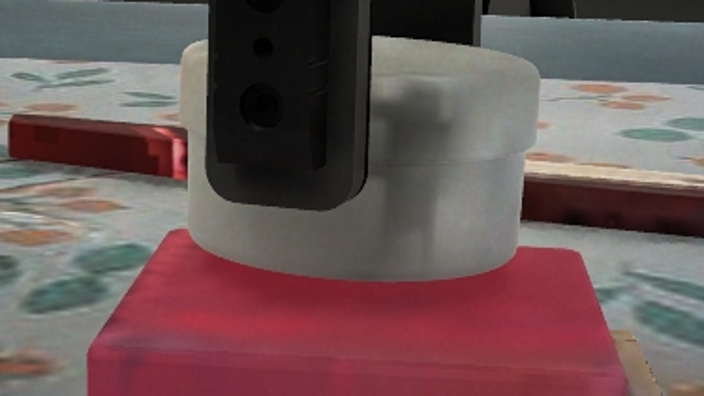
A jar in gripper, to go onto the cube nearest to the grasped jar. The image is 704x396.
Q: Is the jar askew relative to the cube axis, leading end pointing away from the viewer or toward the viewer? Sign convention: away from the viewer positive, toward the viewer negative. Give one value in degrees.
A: -1
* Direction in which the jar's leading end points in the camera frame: [-0.05, 0.99, 0.13]
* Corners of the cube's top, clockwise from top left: (169, 225), (601, 246), (628, 376), (74, 347)
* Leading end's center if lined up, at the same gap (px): (368, 268)
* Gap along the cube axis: 3.5 mm

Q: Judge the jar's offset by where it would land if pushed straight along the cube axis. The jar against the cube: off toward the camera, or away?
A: away

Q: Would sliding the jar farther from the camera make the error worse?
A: Yes

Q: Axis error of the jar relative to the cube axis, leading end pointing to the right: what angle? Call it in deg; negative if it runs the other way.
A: -1
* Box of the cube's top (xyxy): [74, 225, 628, 376]
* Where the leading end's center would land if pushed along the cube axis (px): (350, 265)
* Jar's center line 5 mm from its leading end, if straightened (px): (352, 212)
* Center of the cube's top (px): (367, 291)
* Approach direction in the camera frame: [-0.03, 0.99, 0.15]
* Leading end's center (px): (351, 243)
